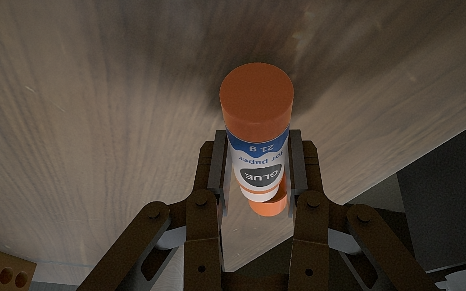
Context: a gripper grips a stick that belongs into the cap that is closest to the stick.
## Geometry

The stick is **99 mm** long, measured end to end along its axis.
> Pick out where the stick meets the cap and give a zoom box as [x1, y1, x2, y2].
[190, 80, 340, 230]
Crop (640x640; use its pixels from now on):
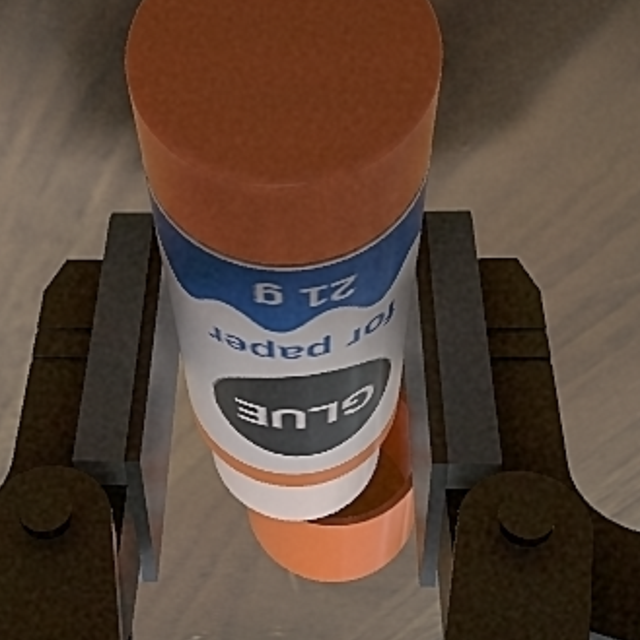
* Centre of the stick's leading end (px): (295, 440)
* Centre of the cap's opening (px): (332, 439)
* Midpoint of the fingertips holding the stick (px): (289, 305)
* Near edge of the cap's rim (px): (333, 518)
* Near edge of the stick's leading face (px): (295, 521)
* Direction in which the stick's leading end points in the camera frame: [0.08, 0.45, 0.89]
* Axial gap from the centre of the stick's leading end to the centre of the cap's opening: 4.2 mm
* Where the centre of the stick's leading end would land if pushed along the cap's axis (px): (295, 452)
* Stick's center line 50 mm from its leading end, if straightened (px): (290, 259)
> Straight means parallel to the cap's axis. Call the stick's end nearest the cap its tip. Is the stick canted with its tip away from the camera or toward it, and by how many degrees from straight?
Tip away from the camera, 5.0°
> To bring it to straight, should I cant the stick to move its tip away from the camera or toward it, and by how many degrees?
Tip toward the camera, 5.0°
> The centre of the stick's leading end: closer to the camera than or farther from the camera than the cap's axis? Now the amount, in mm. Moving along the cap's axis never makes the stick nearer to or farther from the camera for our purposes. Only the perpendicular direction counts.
Closer, 2.2 mm
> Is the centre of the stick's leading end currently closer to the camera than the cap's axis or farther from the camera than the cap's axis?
Closer
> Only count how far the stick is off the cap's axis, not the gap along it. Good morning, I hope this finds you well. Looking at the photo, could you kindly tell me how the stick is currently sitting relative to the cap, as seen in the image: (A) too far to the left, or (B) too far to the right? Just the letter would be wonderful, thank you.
A
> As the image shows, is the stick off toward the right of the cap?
No
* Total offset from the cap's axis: 5.9 mm
